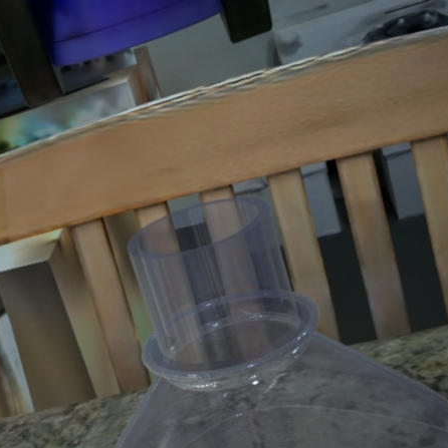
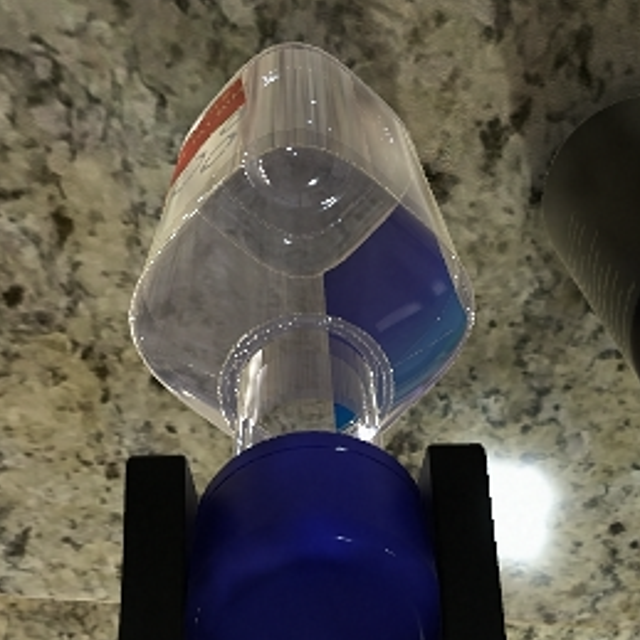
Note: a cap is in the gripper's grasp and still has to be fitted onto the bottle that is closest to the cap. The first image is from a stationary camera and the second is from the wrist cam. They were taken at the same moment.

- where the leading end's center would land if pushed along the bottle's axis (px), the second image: [307, 405]
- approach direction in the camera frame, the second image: [-0.07, -0.47, 0.88]
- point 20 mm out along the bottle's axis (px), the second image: [311, 526]

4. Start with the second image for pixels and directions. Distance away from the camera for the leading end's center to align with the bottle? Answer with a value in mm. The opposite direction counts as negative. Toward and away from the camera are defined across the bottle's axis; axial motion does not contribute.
9

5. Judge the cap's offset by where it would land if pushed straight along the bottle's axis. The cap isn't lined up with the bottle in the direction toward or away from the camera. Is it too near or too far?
Too near
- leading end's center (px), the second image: [312, 530]
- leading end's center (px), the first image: [139, 35]
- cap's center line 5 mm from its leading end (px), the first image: [130, 7]
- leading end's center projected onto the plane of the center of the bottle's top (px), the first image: [192, 211]
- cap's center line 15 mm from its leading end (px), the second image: [315, 602]

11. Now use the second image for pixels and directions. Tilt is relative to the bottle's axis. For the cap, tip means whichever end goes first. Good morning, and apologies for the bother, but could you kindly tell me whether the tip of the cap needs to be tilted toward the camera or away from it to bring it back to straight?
Toward

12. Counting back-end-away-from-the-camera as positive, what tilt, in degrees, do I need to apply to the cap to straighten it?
2 degrees
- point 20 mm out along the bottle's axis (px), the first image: [164, 118]
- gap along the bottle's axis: 33 mm
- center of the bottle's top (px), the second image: [309, 453]
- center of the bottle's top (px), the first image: [196, 226]
